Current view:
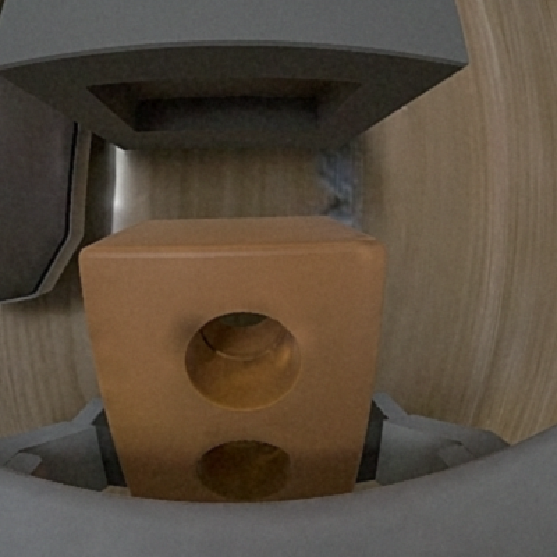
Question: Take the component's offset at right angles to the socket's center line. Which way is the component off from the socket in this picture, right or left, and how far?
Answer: Right, 1.7 mm

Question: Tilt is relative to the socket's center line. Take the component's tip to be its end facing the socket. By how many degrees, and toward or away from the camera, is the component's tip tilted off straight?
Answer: 6 degrees, toward the camera.

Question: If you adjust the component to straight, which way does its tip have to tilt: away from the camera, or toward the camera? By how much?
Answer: Away from the camera, 6 degrees

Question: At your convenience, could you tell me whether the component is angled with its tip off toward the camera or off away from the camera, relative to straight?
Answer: Toward

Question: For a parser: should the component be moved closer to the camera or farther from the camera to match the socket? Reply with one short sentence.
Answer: It should be moved farther from the camera.
